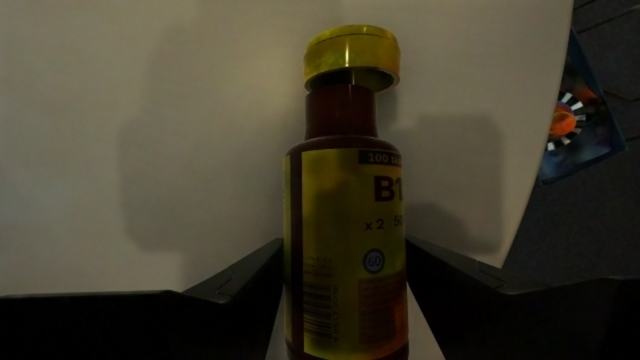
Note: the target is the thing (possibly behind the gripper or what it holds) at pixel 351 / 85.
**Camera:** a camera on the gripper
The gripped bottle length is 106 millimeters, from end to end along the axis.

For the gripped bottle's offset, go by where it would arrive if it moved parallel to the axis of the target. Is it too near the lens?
No
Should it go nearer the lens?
Yes
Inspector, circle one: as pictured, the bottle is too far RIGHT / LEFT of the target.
Left
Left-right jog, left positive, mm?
-5 mm
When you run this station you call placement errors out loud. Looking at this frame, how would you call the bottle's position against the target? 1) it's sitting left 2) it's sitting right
1
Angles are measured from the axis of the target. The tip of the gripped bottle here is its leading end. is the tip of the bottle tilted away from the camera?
yes
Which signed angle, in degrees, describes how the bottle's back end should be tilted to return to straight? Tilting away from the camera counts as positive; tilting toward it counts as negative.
+6.5°
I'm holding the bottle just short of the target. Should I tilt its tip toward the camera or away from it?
Toward the camera.
